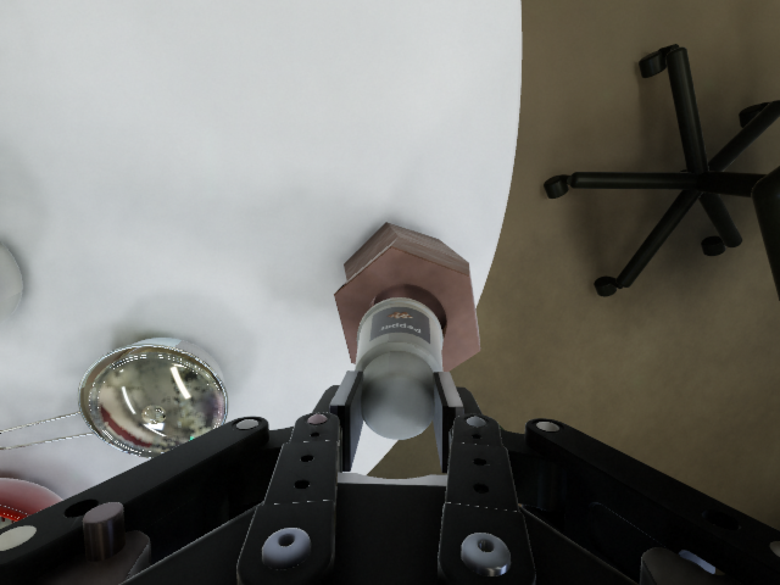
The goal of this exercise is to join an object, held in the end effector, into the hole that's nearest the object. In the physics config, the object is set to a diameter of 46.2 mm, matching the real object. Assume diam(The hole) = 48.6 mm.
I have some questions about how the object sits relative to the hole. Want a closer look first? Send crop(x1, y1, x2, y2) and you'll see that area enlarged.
crop(260, 230, 490, 460)
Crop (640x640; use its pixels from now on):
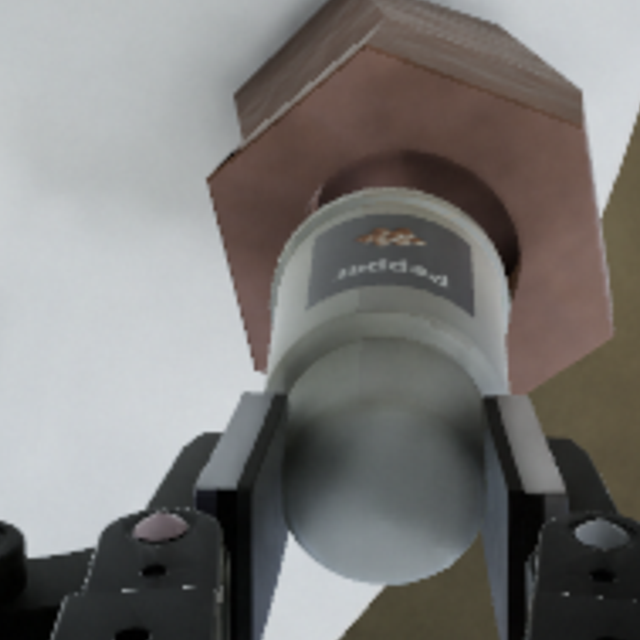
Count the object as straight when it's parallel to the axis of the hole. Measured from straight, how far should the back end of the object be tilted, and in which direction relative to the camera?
6°, away from the camera
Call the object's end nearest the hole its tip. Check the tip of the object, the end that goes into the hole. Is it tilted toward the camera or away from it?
Away from it
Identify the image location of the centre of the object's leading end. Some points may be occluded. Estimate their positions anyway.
(389, 299)
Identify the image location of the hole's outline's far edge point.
(374, 350)
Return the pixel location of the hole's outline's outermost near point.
(442, 157)
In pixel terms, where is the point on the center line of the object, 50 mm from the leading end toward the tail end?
(385, 423)
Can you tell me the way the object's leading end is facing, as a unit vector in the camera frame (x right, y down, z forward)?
[0.04, -0.26, 0.96]
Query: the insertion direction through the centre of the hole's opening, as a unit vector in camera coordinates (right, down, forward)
[0.18, -0.32, 0.93]
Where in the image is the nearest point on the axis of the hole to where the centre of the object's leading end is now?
(391, 301)
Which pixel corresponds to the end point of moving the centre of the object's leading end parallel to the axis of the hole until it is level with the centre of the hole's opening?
(405, 255)
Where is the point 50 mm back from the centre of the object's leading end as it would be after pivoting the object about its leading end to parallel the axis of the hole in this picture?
(339, 440)
